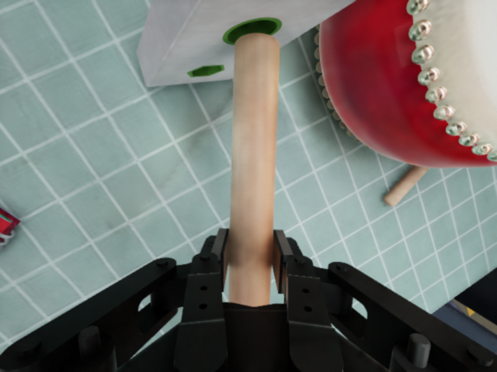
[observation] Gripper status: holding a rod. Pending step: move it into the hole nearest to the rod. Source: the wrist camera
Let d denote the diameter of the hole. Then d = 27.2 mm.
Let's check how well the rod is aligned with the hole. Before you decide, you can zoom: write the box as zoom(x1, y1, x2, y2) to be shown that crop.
zoom(150, 0, 390, 240)
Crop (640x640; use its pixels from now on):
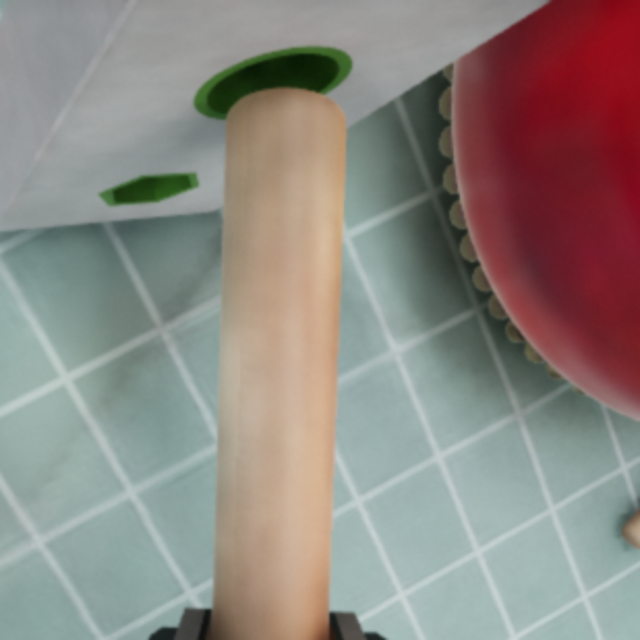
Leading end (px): (286, 109)
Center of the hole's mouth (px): (272, 87)
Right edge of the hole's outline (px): (339, 69)
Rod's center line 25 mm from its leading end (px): (282, 237)
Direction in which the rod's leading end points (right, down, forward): [0.03, -0.98, -0.18]
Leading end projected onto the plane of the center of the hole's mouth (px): (282, 87)

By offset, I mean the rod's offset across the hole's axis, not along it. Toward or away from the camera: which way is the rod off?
Away from the camera

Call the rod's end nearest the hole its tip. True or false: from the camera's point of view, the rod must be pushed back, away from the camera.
False

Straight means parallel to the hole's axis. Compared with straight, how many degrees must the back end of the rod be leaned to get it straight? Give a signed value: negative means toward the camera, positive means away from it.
+5°

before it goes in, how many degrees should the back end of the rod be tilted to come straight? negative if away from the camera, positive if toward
-5°
